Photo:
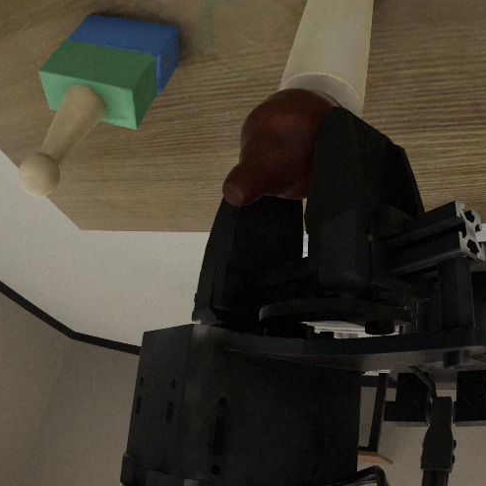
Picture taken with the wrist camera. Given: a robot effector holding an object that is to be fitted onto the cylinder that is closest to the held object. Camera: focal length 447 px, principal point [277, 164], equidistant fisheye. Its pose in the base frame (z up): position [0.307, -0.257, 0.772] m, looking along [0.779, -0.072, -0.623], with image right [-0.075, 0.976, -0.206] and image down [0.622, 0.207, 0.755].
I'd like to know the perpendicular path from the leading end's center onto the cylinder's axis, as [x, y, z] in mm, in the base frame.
[-0.3, -0.4, 0.0]

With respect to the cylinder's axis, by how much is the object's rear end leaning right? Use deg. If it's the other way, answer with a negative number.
-22

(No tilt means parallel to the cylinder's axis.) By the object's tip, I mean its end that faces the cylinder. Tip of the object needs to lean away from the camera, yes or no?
No

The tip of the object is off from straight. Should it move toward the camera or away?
toward

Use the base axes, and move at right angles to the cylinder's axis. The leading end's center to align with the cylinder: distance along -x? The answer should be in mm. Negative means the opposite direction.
0.3

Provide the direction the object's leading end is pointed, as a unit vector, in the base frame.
[0.26, 0.37, -0.89]

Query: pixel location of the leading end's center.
[316, 126]

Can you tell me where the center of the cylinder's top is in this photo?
[318, 108]

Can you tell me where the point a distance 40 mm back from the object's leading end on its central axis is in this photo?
[243, 185]

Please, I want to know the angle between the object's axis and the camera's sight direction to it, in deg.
36°

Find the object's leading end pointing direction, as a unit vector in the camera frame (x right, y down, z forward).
[0.53, -0.44, 0.73]

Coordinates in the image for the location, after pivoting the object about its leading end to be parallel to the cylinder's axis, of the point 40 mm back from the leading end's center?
[293, 232]

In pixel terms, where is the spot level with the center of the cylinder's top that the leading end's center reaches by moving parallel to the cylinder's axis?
[319, 109]
